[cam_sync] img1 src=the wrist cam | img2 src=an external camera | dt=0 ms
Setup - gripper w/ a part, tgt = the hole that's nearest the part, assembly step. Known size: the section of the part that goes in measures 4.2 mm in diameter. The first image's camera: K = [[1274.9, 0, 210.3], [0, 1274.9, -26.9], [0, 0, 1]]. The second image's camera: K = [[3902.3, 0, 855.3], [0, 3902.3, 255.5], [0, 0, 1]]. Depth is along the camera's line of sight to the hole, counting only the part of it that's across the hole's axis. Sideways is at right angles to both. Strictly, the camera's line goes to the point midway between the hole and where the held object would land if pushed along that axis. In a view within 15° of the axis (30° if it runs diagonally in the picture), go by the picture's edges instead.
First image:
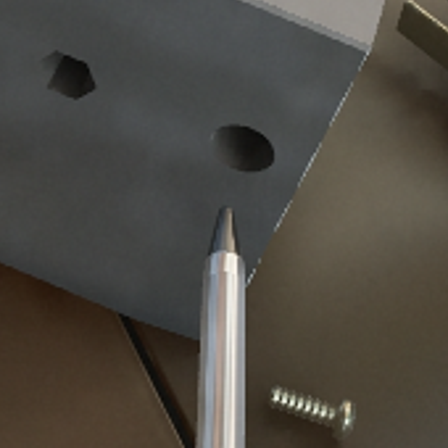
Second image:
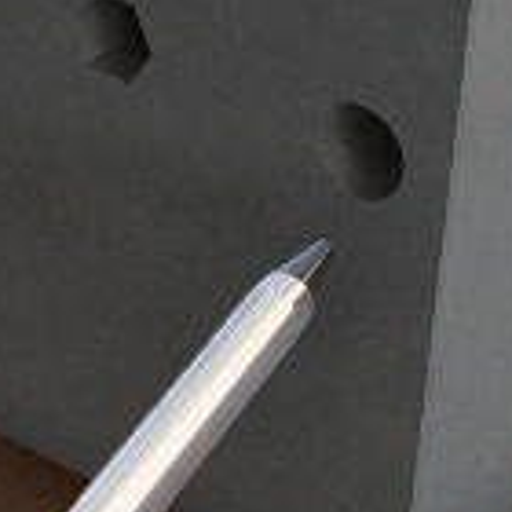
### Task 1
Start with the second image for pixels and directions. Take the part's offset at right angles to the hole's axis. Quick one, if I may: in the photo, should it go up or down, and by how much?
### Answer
Up, 4 mm
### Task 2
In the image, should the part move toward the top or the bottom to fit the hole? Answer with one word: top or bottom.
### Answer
top
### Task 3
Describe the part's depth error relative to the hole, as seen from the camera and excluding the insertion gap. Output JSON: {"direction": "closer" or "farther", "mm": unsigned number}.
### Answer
{"direction": "farther", "mm": 3}
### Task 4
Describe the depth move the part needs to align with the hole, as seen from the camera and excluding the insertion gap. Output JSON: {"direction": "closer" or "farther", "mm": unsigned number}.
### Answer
{"direction": "closer", "mm": 3}
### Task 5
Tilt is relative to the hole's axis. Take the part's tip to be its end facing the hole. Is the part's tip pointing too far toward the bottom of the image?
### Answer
No
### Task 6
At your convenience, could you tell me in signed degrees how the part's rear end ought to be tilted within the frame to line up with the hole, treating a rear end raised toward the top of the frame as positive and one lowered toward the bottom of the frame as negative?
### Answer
+9°
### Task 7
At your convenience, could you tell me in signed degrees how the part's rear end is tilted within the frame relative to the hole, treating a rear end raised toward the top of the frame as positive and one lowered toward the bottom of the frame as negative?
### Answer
-9°
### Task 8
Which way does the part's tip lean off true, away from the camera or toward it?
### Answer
Away
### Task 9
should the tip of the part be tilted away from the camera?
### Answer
no
